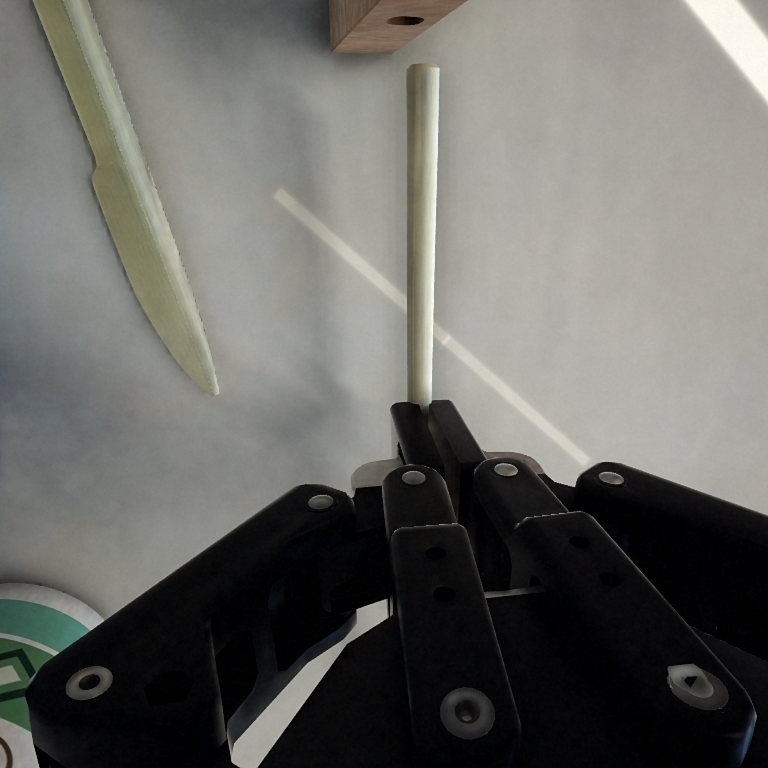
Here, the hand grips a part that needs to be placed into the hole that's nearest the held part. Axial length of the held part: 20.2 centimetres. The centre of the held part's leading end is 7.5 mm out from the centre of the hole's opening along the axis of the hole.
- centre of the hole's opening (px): (405, 21)
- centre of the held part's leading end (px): (422, 64)
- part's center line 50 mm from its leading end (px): (422, 297)
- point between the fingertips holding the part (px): (418, 434)
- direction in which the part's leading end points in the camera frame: [-0.02, -0.94, -0.35]
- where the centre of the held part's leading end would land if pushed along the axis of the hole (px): (422, 24)
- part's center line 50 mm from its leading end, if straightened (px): (422, 300)
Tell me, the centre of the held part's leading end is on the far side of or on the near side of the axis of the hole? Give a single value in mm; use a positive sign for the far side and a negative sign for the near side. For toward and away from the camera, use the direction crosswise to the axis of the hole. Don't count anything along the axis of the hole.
+4
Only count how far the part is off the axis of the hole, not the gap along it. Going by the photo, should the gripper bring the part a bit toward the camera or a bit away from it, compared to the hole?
A bit toward the camera, 4 mm.
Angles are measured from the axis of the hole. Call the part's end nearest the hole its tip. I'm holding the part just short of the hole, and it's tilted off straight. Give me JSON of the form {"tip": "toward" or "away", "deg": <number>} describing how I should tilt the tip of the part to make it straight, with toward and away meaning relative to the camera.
{"tip": "away", "deg": 4}
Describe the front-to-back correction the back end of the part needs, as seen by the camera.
Leaning toward the camera
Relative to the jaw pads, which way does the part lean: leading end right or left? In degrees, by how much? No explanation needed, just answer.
0°
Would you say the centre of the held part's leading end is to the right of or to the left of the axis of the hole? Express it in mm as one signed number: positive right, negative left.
+4
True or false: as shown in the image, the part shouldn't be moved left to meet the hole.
False
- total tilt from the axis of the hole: 4°
